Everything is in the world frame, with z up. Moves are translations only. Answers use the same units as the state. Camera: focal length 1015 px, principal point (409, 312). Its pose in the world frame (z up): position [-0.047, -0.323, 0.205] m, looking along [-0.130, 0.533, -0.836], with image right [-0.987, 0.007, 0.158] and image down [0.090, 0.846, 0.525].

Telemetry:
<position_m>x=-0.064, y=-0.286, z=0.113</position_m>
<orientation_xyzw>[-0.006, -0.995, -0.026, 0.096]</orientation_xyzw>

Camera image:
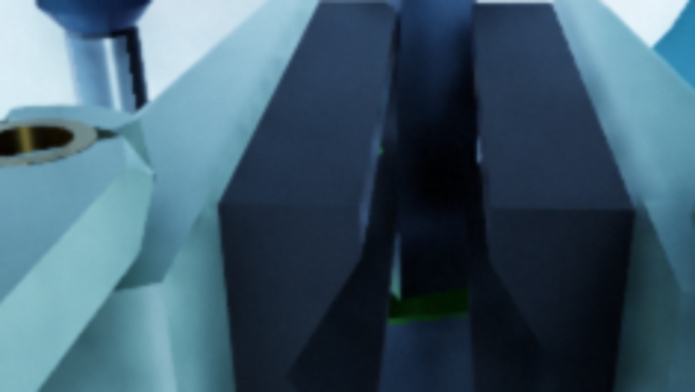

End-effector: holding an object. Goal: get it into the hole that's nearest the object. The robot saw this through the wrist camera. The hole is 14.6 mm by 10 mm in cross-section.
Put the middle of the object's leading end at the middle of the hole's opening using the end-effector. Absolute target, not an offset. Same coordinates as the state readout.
x=-0.065, y=-0.285, z=0.113
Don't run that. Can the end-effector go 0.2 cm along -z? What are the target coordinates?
x=-0.064, y=-0.286, z=0.111
